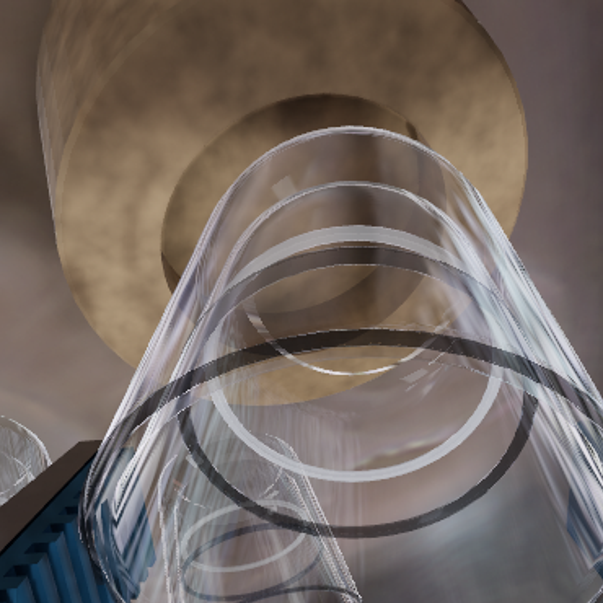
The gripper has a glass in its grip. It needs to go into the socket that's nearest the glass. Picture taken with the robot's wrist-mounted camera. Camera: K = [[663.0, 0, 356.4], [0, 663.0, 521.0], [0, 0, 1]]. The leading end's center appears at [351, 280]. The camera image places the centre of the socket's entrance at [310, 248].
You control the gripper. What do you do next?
Swing the glass's rear end 11 degrees right and 17 degrees farther from the camera, pivoting on its leading end. Shift the glass 4.2 mm left and 1.0 mm farther from the camera. Then slide it straight in.

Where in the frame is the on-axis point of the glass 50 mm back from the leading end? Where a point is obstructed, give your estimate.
[360, 498]

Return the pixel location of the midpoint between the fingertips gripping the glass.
[356, 488]

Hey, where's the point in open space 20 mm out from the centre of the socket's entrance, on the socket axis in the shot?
[343, 326]

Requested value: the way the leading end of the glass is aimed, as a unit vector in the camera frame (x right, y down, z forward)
[-0.03, -0.75, 0.66]

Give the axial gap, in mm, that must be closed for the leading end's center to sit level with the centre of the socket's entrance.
12.5 mm

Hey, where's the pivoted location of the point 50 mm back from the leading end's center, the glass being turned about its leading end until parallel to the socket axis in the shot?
[466, 532]

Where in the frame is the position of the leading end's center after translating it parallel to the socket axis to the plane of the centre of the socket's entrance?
[329, 233]
